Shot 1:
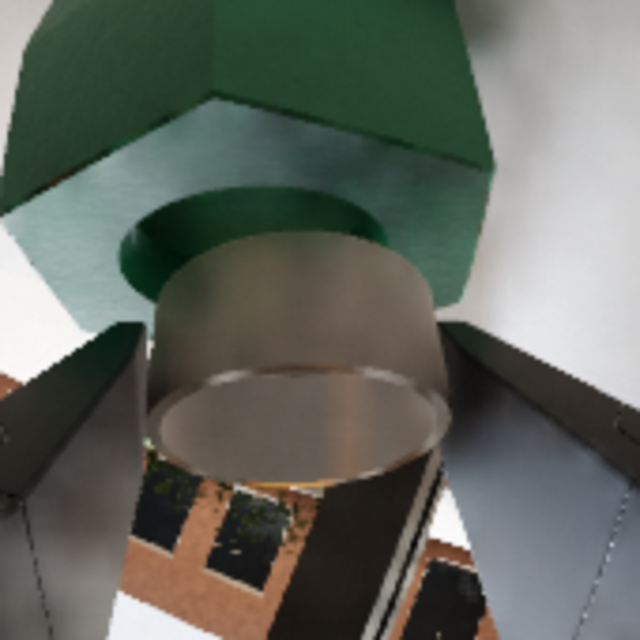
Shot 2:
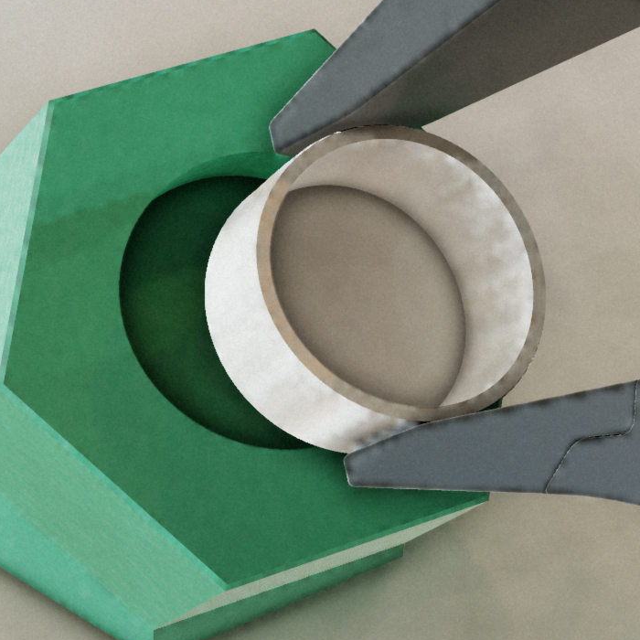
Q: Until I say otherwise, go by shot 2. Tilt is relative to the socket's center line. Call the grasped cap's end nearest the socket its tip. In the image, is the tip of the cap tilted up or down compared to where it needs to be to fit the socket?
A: down
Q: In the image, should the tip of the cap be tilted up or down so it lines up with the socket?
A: up
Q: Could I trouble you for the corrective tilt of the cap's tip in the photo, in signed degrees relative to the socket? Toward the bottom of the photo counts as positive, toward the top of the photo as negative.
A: -3°
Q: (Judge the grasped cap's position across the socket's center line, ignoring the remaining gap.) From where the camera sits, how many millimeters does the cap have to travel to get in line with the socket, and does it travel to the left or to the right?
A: 6 mm, to the left
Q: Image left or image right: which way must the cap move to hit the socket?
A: Image left
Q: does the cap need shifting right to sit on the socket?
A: no
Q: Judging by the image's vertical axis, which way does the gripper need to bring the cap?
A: Up
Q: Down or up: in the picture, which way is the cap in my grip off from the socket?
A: down
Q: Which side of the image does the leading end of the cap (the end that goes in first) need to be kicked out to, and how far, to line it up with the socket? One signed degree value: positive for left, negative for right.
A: -6°
